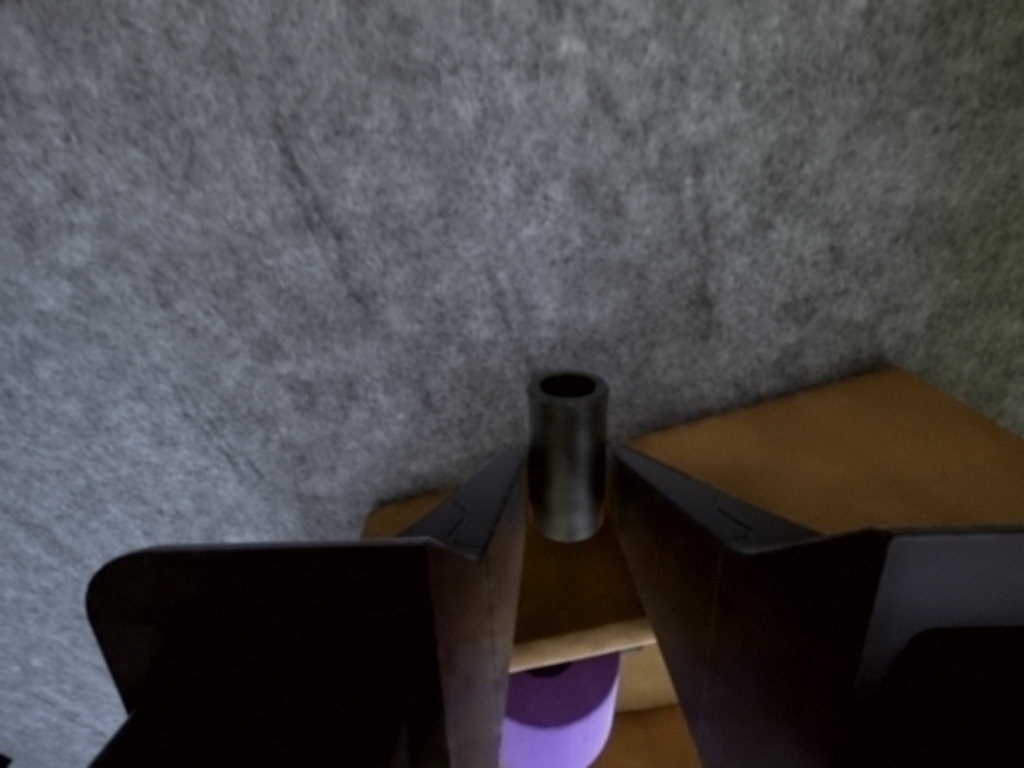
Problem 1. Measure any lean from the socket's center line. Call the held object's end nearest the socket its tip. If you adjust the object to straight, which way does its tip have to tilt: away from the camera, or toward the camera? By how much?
Away from the camera, 5 degrees
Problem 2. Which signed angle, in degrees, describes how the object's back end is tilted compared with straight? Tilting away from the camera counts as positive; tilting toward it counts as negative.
+5°
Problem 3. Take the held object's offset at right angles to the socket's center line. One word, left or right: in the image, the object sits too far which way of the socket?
right
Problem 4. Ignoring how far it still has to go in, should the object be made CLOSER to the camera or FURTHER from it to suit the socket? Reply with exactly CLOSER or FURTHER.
FURTHER
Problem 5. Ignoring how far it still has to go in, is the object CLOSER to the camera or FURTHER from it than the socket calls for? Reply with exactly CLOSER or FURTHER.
CLOSER
